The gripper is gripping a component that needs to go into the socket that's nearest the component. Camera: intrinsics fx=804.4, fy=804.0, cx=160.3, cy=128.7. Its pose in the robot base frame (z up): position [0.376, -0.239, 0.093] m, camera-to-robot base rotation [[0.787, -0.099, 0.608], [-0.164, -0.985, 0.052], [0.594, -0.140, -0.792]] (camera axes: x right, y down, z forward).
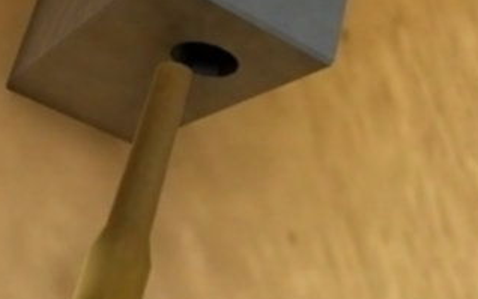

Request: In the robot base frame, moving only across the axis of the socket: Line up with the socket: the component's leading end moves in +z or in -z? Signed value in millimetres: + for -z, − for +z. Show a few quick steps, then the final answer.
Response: Move right ≈ 2.6 mm, along [0.72, -0.42, 0.55]
Move away from the camera ≈ 0.0 mm, along [0.47, -0.27, -0.84]
z: 2.6 × 0.55 + 0.0 × -0.84 = 1.4 mm
So: -1.4
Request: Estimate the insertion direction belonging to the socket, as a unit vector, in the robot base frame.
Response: [0.50, 0.86, 0.00]
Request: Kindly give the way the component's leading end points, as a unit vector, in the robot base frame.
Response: [0.47, 0.88, 0.07]
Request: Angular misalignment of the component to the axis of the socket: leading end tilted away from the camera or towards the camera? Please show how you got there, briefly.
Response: If it were straight, the component would be seen about 65° from end-on
It's seen about 70° from end-on
Its rear end leans 70 - 65 = 5° away from the camera, so its leading end points towards the camera
So: towards
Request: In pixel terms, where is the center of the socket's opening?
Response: (204, 60)
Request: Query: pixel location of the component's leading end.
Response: (175, 68)
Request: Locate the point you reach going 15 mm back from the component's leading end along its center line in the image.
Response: (133, 212)
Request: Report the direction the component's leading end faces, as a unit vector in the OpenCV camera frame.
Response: [0.27, -0.92, 0.27]
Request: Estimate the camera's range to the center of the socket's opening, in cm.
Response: 8.1 cm
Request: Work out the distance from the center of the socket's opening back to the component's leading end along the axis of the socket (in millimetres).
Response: 1.8
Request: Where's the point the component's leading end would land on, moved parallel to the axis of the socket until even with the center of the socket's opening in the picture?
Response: (179, 53)
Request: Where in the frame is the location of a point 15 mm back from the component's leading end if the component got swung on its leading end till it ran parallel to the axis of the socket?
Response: (135, 209)
